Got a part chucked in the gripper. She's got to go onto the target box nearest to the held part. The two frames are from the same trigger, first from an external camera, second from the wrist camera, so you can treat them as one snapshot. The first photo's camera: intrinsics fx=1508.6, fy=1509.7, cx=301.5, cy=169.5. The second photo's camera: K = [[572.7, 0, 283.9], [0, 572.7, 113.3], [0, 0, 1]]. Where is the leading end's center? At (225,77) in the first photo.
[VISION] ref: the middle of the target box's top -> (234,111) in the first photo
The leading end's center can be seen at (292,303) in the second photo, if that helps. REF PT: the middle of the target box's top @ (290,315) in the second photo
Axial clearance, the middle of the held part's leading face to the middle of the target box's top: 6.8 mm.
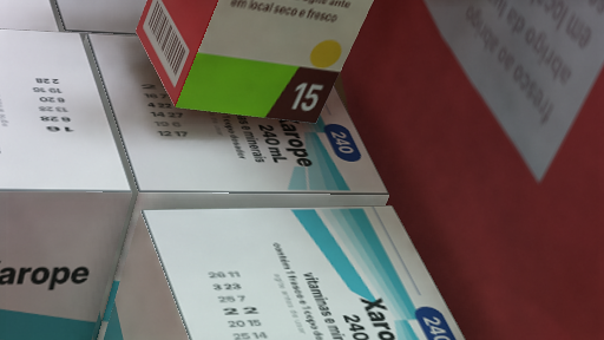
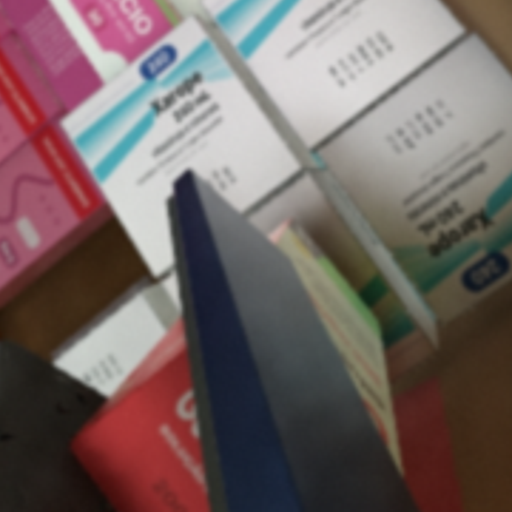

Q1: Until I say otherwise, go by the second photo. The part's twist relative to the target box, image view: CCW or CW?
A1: CCW
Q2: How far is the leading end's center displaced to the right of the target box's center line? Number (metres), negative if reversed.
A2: 0.0020
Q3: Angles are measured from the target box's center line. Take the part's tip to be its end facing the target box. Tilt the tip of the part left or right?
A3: Right
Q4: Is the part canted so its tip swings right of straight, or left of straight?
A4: Left
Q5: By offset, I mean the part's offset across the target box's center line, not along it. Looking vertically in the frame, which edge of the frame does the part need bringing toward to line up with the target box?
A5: The bottom edge
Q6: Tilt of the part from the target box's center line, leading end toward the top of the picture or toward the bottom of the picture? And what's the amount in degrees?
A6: 4° up
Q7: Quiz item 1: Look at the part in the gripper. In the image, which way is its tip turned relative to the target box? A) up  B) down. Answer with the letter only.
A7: A
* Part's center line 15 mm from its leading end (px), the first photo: (246,27)
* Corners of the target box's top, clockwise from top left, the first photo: (84,31), (315,44), (392,194), (137,192)
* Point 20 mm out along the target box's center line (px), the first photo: (255,47)
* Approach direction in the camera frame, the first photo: [-0.27, 0.76, 0.59]
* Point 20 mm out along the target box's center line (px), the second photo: (274,333)
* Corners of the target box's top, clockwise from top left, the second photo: (158,281), (309,169), (440,353), (271,465)
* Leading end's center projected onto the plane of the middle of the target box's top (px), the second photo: (297,297)
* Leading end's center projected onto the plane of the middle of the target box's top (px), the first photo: (218,99)
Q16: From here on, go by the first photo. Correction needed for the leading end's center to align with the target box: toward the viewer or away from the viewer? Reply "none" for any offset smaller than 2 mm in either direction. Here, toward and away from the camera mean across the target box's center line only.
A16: Toward
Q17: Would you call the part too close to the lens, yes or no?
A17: No
